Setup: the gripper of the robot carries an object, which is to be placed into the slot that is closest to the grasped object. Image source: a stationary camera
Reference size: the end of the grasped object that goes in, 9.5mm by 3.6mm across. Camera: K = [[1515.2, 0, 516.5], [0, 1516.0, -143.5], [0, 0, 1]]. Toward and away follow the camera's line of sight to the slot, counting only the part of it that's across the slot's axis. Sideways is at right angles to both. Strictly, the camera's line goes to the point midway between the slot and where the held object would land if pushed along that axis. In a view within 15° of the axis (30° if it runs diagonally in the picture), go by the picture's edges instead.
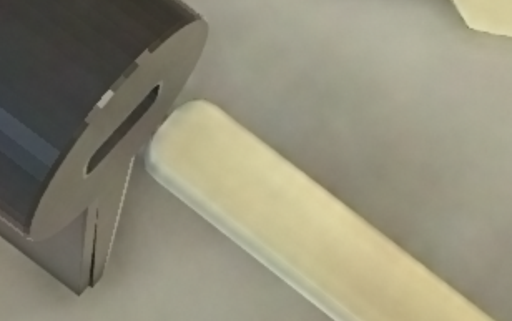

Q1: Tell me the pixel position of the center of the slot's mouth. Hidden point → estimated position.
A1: [123, 129]

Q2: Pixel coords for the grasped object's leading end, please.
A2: [163, 124]

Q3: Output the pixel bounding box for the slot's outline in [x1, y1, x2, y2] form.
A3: [85, 80, 160, 178]

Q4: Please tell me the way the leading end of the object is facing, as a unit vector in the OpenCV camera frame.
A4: [-0.79, -0.61, 0.02]

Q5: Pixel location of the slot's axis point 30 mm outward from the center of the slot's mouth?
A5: [361, 306]

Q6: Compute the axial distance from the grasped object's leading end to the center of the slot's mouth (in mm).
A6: 3.3

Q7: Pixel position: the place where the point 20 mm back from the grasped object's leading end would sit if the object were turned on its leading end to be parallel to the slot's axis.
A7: [323, 242]

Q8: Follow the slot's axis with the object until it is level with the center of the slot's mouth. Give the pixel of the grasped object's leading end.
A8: [138, 105]

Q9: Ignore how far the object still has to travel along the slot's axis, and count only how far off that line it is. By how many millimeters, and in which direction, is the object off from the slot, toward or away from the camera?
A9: 1.7 mm toward the camera

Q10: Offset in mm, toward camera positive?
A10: 1.7 mm

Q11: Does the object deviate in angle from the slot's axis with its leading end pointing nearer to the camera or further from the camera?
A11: Nearer

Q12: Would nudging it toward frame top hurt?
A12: Yes

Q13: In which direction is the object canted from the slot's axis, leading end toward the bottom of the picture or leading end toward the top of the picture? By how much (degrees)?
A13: 1° up

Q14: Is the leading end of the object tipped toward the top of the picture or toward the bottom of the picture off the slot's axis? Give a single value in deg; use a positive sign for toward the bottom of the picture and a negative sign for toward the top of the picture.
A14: -1
